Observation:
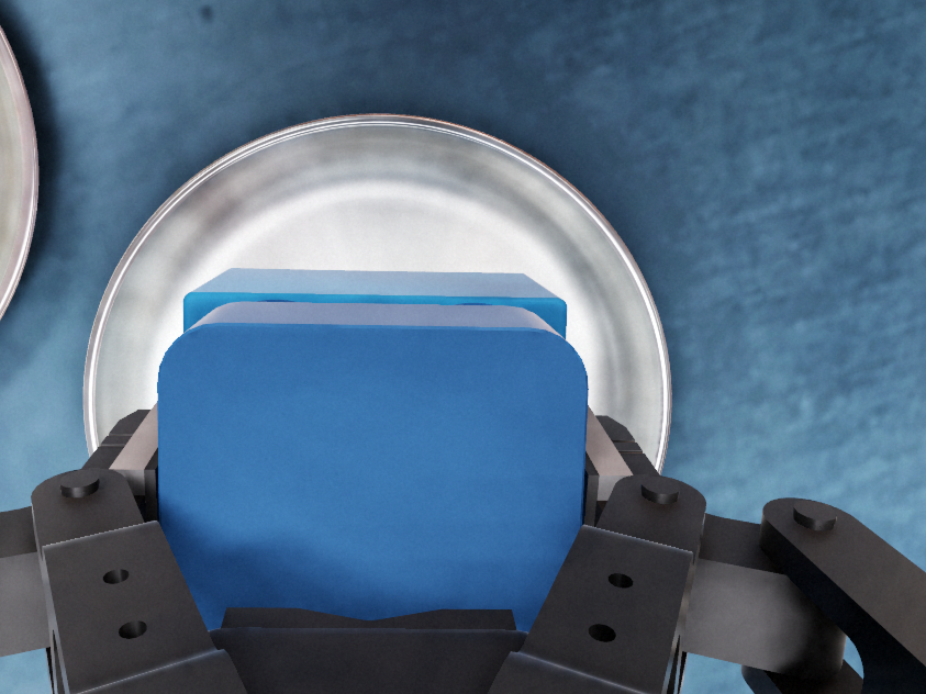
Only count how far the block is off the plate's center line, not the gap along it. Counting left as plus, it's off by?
1.1 mm

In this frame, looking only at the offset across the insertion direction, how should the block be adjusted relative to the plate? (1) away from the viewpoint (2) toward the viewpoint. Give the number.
1

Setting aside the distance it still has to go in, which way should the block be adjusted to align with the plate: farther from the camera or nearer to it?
Farther
